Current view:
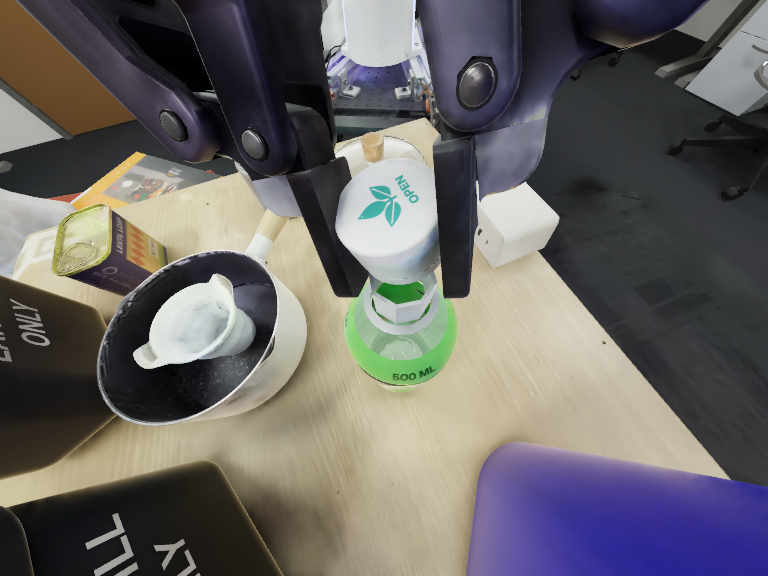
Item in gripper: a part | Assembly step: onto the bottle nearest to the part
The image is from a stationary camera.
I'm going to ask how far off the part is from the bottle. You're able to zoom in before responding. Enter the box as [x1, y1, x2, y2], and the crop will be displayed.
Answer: [320, 150, 530, 360]
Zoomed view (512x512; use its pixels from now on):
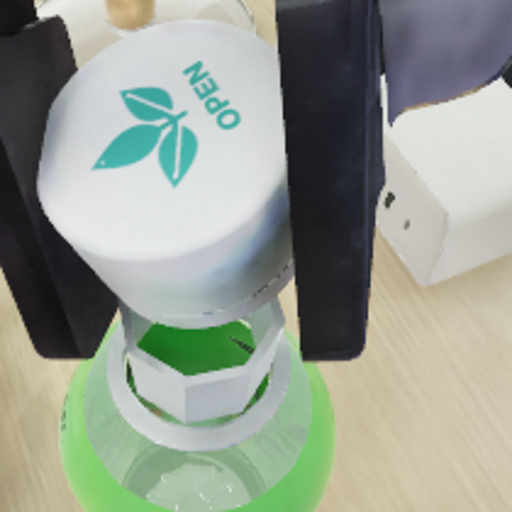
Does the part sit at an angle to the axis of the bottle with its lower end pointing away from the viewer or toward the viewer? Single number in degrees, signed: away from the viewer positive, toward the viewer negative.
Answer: +7
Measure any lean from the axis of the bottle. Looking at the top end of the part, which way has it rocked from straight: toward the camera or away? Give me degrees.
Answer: Toward the camera, 7°
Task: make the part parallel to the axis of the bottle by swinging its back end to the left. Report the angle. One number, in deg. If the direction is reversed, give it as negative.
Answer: -14
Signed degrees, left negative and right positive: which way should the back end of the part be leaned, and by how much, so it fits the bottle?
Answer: +14°
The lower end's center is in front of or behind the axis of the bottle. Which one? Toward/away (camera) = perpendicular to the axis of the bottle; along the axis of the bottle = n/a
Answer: behind
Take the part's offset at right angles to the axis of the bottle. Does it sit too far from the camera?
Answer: Yes.
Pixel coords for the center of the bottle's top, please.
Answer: [199, 308]
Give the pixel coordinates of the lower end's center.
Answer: [202, 227]
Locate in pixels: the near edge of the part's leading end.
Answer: [203, 329]
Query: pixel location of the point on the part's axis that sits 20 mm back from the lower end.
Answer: [158, 134]
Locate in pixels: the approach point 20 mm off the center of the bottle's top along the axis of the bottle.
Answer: [202, 222]
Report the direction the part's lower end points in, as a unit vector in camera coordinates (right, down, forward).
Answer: [0.31, 0.31, 0.90]
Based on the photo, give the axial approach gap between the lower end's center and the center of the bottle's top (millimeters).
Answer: 8.3 mm
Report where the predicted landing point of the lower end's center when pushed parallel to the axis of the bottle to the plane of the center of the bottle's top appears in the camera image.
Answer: [201, 260]
